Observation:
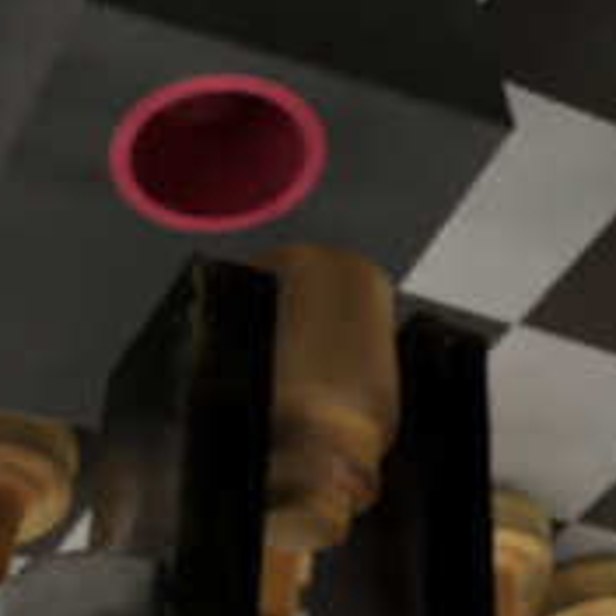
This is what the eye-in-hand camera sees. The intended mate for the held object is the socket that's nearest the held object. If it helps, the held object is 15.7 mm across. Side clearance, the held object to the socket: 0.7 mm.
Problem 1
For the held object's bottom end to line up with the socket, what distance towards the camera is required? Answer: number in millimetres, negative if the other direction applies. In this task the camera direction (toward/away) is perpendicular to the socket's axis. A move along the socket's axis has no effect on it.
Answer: 1

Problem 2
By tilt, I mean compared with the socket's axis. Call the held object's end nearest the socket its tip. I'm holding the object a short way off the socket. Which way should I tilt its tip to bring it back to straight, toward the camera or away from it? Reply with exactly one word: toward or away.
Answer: away

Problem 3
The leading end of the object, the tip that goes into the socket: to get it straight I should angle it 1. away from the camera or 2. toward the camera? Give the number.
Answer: 1

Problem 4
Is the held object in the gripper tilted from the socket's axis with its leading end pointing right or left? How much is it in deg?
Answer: Right, 9 degrees

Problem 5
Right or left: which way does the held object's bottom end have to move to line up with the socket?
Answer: Left

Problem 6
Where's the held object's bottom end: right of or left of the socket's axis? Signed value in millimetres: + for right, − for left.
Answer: 7
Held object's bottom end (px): (311, 286)
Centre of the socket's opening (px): (218, 156)
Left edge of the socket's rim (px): (129, 167)
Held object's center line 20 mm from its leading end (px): (302, 492)
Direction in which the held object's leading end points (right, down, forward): [-0.01, -0.73, 0.68]
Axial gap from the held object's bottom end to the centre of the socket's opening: 18 mm
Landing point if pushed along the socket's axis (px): (292, 151)
